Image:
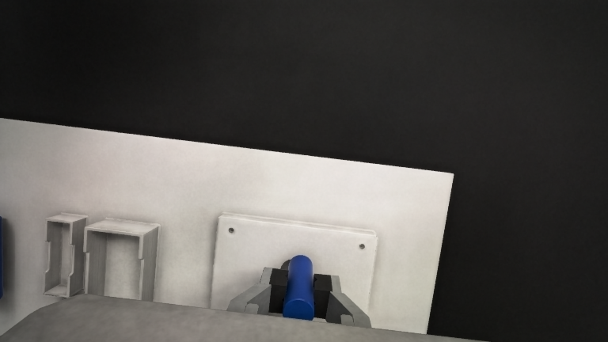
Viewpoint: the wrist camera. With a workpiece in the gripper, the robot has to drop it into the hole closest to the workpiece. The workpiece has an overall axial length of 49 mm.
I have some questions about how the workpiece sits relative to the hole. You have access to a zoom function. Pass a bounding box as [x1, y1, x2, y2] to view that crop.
[240, 212, 370, 342]
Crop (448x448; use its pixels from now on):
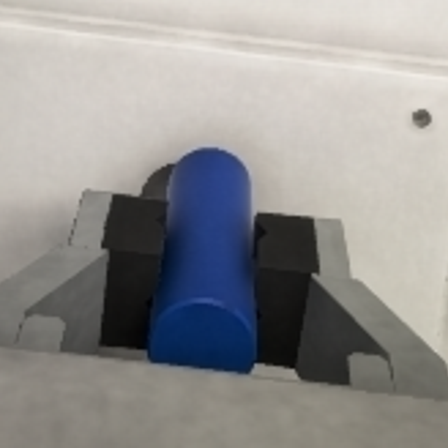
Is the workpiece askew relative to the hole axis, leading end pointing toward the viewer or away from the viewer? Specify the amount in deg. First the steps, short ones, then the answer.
If it were straight, the workpiece would be seen about 24° from end-on
It's seen about 28° from end-on
Its tail end leans 28 - 24 = 4° away from the viewer, so its leading end points toward the viewer
Answer: Toward, 4 deg
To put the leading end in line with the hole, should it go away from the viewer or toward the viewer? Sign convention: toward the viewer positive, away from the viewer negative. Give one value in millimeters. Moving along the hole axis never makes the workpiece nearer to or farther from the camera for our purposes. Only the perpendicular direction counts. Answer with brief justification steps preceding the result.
Leading end at (209, 185), hole at (182, 204)
Gap along the axis ≈ 5.7 mm
Pushed straight in, it lands at (210, 173)
Its miss has a component of 33.8 px toward the viewer
Scale that way ≈ 4.79 px/mm
Offset = 33.8 / 4.79 = 7.1 mm
Answer: -7.1
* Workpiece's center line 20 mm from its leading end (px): (207, 241)
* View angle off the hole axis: 25 deg
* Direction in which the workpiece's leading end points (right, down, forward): [0.01, -0.16, 0.99]
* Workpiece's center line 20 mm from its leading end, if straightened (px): (207, 234)
